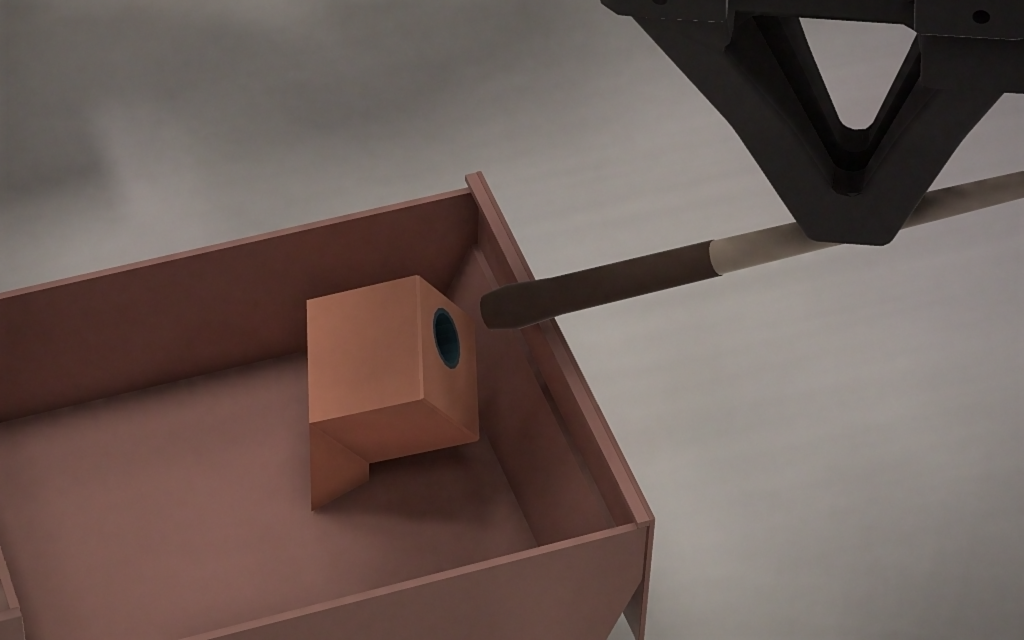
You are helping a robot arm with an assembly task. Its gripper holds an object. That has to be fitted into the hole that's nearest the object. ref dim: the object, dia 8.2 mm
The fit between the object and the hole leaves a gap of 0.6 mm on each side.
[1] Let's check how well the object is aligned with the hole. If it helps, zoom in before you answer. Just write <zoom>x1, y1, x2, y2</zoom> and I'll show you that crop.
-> <zoom>400, 140, 720, 460</zoom>
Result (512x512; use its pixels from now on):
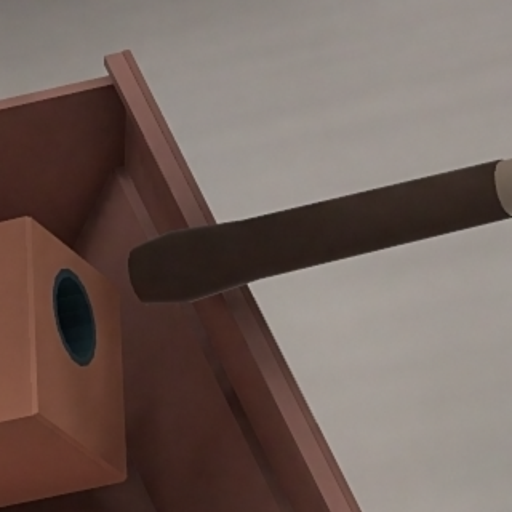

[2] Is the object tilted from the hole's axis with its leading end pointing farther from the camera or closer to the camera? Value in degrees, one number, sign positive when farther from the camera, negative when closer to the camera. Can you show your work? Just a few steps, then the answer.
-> Leading end at [142, 275]
30 mm back along its center line: [380, 218]
If it were straight, that would be at [388, 221]
The difference has a component of 6.6 px closer to the camera
At about 2.97 px/mm, that's 6.6 / 2.97 = 2.2 mm
Its back end leans asin(2.2 / 30) = 4° that way, so its leading end points farther from the camera
=> 4

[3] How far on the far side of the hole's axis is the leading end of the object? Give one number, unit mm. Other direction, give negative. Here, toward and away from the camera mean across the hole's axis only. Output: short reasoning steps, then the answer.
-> Leading end at [142, 275], hole at [74, 317]
Gap along the axis ≈ 9.5 mm
Pushed straight in, it lands at [66, 292]
Its miss has a component of 2.3 px closer to the camera
Scale that way ≈ 3.4 px/mm
Offset = 2.3 / 3.4 = 0.7 mm
=> -0.7

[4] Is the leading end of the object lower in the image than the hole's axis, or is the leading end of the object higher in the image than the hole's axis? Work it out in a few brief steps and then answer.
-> Leading end at [142, 275], hole at [74, 317]
Gap along the axis ≈ 9.5 mm
Pushed straight in, it lands at [66, 292]
Its miss has a component of 25.8 px up in the image
Scale that way ≈ 8.81 px/mm
Offset = 25.8 / 8.81 = 2.9 mm
=> higher

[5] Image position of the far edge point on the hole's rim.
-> [90, 313]

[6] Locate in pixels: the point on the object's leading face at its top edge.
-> [135, 244]

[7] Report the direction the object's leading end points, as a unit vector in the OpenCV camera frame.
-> [-0.88, 0.21, 0.43]

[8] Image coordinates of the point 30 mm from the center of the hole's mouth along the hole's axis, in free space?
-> [317, 263]

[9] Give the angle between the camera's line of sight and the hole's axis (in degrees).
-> 67
